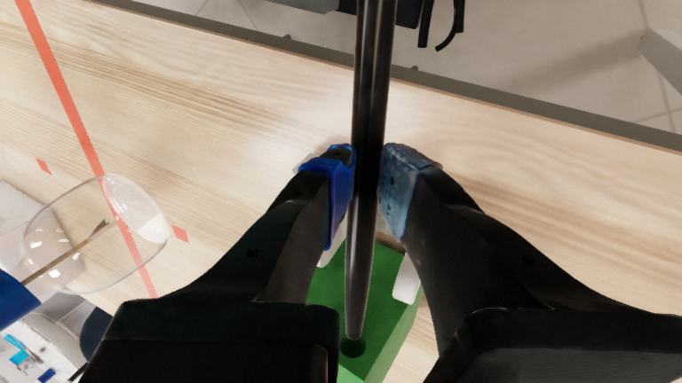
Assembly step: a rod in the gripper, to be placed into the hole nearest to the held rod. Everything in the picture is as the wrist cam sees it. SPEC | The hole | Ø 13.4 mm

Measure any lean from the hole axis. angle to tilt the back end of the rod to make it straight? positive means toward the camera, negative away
+12°

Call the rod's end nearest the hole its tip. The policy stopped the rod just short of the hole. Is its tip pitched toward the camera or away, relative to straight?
Its tip is pitched toward the camera.

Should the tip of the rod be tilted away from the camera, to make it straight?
Yes
